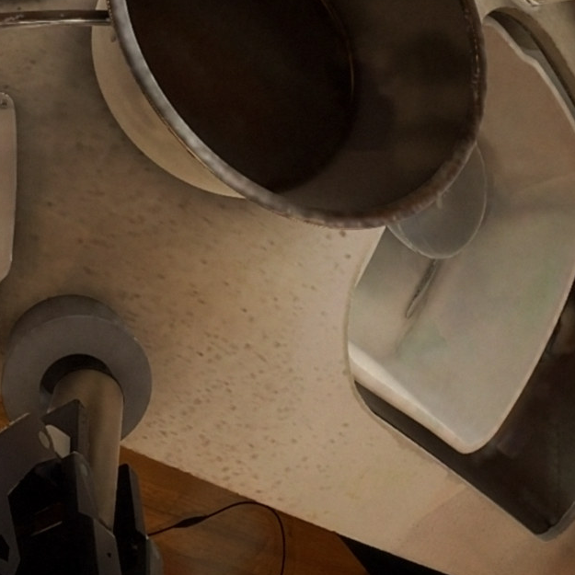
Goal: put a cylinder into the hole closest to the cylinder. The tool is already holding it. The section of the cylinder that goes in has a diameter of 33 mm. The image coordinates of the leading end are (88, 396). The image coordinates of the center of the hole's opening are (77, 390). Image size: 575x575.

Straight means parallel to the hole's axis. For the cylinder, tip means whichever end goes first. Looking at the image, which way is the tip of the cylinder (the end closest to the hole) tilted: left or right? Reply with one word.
right
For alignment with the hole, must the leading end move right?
no
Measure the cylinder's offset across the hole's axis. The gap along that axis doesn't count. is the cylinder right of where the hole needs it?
yes
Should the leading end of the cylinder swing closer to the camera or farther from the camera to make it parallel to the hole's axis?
farther
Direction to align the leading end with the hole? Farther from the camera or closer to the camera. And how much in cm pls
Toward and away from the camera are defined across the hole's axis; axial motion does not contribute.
0.03 cm farther
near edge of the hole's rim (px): (67, 355)
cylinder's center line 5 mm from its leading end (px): (87, 403)
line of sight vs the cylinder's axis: 36°
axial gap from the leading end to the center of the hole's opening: 1.11 cm
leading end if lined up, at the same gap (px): (79, 399)
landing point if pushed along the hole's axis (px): (85, 387)
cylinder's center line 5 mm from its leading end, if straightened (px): (89, 401)
